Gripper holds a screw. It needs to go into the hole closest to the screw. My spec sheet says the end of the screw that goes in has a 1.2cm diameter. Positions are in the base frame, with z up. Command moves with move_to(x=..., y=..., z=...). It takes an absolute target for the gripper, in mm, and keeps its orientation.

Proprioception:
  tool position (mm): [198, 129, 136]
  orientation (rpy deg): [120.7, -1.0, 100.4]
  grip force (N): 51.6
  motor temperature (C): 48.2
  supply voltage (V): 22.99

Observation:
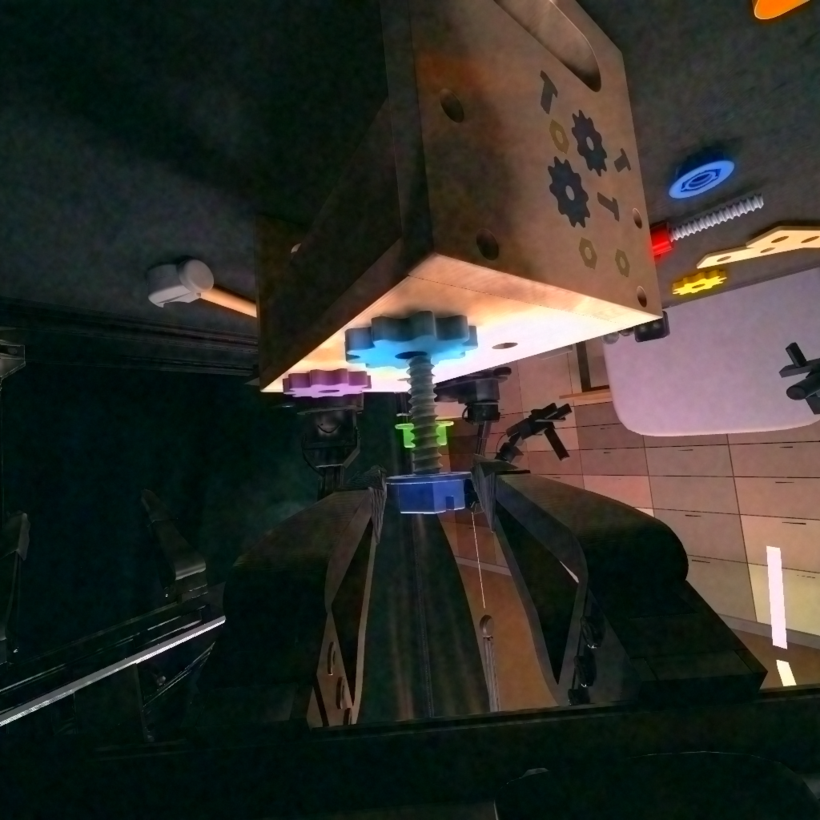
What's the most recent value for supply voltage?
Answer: 22.99 V
